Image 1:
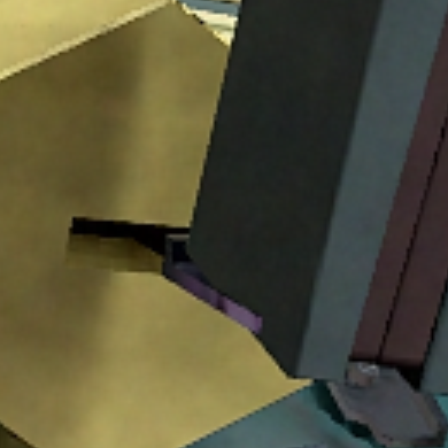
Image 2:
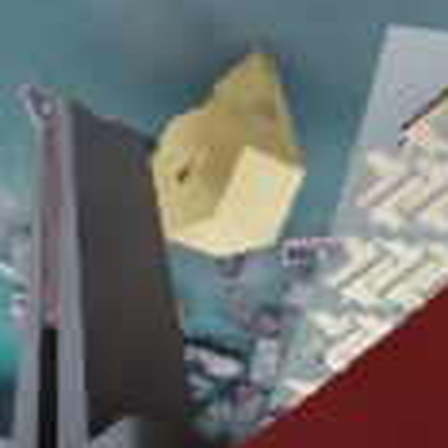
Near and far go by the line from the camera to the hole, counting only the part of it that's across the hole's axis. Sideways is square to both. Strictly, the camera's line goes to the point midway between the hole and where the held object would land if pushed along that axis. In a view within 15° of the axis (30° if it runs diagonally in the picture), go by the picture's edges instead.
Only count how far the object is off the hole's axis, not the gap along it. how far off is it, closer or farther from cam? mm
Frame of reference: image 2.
closer, 2 mm

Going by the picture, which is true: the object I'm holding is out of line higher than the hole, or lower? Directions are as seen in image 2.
lower

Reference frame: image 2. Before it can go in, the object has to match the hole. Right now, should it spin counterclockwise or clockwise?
clockwise
